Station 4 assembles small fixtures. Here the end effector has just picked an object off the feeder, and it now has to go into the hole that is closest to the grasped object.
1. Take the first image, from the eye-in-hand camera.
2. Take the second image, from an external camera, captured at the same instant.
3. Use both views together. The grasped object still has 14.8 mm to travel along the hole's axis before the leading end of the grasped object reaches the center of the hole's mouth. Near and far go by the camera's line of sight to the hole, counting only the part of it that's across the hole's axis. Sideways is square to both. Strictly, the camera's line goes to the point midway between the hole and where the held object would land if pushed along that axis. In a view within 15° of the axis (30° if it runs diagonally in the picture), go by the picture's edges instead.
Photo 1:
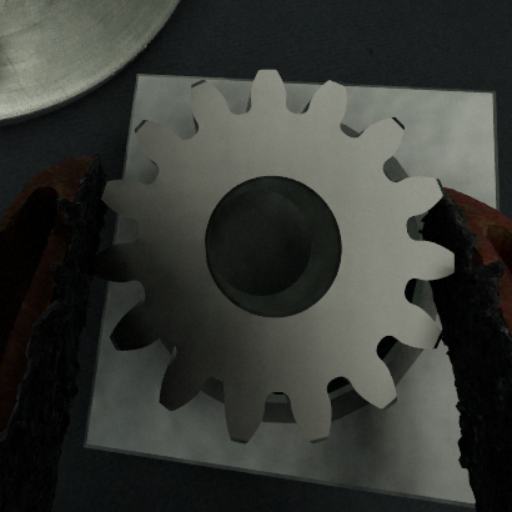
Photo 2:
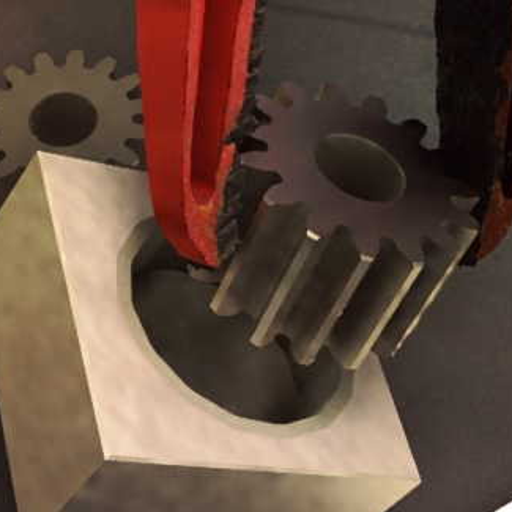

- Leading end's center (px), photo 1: [260, 242]
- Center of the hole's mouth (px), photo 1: [287, 258]
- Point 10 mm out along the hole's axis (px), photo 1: [283, 252]
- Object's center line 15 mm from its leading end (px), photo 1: [267, 243]
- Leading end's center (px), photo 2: [300, 275]
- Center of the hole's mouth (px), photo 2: [239, 318]
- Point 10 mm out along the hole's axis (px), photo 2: [269, 285]
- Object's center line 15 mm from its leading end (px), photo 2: [334, 213]
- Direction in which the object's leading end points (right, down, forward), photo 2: [-0.31, 0.63, 0.72]
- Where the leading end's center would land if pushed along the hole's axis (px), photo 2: [255, 323]
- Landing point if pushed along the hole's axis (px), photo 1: [269, 251]
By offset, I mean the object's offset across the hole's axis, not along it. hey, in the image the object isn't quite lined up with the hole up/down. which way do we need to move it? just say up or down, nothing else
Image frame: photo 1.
down
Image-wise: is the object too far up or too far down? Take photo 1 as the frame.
Too far up
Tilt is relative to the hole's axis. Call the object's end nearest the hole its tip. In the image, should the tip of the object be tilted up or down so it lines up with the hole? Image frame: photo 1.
down
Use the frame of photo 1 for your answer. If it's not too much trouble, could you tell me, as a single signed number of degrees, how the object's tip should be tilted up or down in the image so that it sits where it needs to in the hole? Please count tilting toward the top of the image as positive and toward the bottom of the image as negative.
-6.9°
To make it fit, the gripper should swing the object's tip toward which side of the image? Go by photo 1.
Right
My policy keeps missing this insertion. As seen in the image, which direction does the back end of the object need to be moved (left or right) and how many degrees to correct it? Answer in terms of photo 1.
Left, 8.9 degrees
